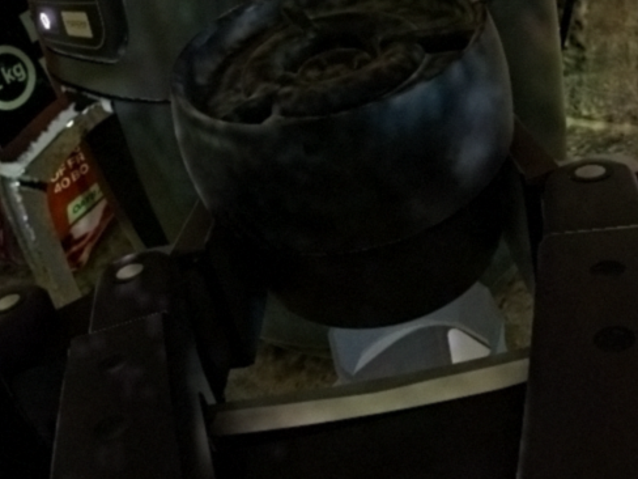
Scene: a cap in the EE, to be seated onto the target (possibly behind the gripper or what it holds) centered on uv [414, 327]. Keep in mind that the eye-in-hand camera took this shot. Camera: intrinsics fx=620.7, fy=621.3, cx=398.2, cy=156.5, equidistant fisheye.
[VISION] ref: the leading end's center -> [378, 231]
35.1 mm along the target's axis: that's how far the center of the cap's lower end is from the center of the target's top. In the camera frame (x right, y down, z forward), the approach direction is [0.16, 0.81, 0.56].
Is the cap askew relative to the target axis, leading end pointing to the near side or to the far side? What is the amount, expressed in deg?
Far side, 3°

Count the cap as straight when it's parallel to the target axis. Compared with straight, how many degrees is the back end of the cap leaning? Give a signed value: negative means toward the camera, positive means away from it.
-3°

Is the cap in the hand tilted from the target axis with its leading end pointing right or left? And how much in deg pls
Right, 1°

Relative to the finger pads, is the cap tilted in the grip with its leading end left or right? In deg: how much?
0°

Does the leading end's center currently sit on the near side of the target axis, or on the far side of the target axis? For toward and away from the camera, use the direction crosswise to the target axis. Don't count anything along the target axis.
Near side

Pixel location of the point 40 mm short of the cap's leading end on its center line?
[329, 42]

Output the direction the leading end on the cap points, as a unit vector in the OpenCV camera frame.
[0.16, 0.78, 0.61]

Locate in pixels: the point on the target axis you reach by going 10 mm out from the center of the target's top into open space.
[408, 299]

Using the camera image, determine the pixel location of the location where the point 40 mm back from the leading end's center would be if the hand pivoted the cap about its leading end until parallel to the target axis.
[332, 35]

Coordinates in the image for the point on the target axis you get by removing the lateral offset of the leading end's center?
[389, 212]

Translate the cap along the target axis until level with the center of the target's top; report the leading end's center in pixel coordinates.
[406, 346]
